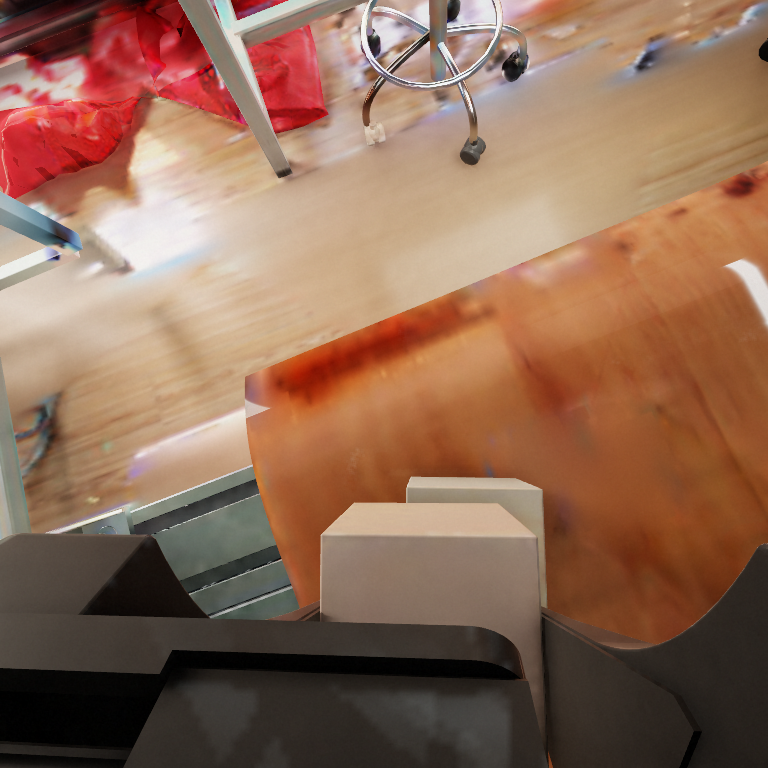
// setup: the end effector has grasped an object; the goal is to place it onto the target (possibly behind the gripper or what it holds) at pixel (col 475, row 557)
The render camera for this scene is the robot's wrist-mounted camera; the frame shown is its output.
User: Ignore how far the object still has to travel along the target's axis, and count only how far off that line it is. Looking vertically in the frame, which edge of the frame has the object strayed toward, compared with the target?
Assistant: The bottom edge

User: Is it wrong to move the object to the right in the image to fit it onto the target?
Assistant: No

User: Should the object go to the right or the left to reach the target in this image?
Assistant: The right

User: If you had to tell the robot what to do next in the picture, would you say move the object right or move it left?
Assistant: I'd say move it right.
